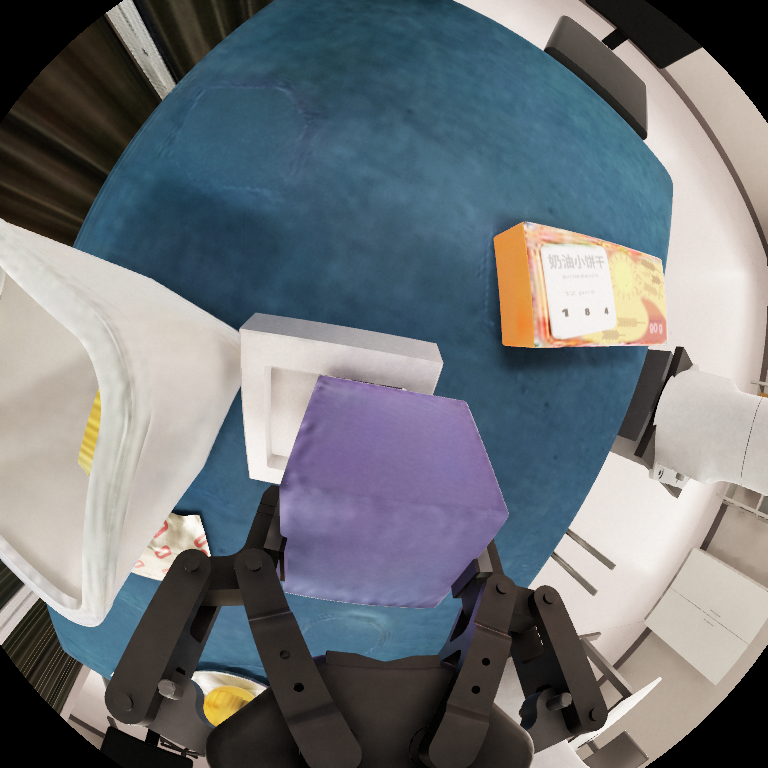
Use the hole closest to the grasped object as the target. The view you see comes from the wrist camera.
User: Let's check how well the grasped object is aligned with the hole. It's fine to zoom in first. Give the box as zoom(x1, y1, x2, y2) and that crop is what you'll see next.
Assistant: zoom(230, 310, 610, 690)
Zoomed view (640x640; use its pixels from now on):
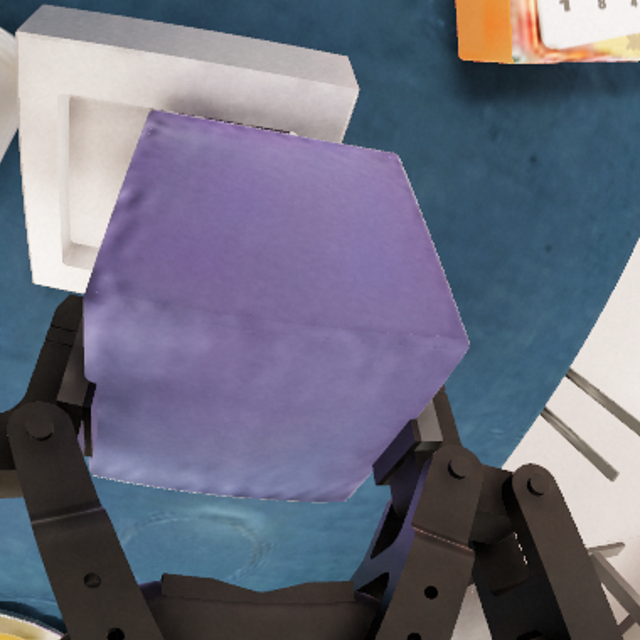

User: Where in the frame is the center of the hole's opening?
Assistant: (164,208)

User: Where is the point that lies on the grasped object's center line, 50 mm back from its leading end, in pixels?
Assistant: (250,364)

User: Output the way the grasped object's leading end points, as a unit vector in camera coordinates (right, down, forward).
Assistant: [0.00, -0.47, 0.88]

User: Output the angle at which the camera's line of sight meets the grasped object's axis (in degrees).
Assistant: 39.3 deg

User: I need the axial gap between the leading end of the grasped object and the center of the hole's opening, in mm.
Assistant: 11.3 mm

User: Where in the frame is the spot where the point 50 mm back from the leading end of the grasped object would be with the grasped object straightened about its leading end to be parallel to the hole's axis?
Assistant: (251,372)

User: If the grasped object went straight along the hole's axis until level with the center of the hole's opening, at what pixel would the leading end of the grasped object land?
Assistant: (252,207)

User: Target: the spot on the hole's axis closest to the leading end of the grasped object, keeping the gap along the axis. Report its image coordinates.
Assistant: (159,232)

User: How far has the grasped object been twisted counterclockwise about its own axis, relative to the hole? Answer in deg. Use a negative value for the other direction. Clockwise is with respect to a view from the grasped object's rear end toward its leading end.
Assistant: -0.7

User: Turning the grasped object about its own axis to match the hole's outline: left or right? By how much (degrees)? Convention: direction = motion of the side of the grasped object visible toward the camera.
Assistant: left, 0.7 deg

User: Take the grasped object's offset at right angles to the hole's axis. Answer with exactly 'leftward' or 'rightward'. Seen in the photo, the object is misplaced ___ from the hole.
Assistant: rightward

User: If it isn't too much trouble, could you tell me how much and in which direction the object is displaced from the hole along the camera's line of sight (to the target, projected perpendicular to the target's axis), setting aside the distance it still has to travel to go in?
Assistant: 4.6 mm toward the camera

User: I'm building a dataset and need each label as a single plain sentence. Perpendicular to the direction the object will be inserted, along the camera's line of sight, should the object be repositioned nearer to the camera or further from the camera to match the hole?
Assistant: It should be repositioned further from the camera.

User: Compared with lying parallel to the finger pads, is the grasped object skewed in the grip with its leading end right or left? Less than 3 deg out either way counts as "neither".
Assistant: neither

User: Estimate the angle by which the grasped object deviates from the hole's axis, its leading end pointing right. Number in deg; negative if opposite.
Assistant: +0.8

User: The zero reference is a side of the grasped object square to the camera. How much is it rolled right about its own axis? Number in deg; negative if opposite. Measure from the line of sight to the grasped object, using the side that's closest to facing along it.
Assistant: +11.2

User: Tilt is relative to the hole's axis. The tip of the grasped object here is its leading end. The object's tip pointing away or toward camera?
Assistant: away

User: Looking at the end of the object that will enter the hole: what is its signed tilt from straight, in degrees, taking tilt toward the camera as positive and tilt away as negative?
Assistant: -4.0°
